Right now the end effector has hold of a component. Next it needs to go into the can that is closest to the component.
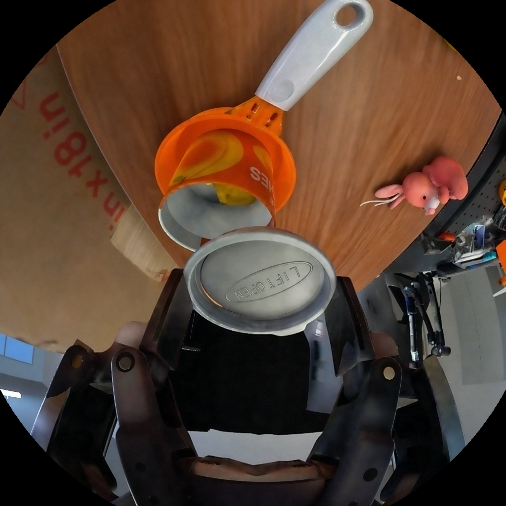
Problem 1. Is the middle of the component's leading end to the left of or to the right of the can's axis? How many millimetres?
right, 24 mm
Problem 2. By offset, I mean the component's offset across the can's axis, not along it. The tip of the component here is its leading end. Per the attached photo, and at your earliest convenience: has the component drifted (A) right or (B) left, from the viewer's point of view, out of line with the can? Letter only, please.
A
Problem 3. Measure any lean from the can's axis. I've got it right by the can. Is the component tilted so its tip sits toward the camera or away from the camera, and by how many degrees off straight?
Tip away from the camera, 20.6°
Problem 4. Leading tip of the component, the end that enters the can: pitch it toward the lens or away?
Toward the lens
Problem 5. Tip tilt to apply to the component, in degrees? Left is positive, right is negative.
+3.4°
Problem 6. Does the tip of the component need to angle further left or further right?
Further left
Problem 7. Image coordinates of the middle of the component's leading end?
[260, 282]
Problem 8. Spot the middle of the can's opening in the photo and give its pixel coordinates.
[215, 227]
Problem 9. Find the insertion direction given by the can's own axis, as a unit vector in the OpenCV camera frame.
[0.03, -0.86, 0.50]
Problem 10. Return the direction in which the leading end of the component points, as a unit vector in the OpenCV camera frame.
[0.05, -0.63, 0.78]
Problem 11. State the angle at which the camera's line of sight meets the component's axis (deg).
47.3°
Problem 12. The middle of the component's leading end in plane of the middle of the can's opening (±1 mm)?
no
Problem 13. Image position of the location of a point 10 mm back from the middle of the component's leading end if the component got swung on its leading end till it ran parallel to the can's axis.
[259, 303]
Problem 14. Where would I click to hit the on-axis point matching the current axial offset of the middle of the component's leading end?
[207, 279]
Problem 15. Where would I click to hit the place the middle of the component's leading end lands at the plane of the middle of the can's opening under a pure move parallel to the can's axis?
[260, 229]
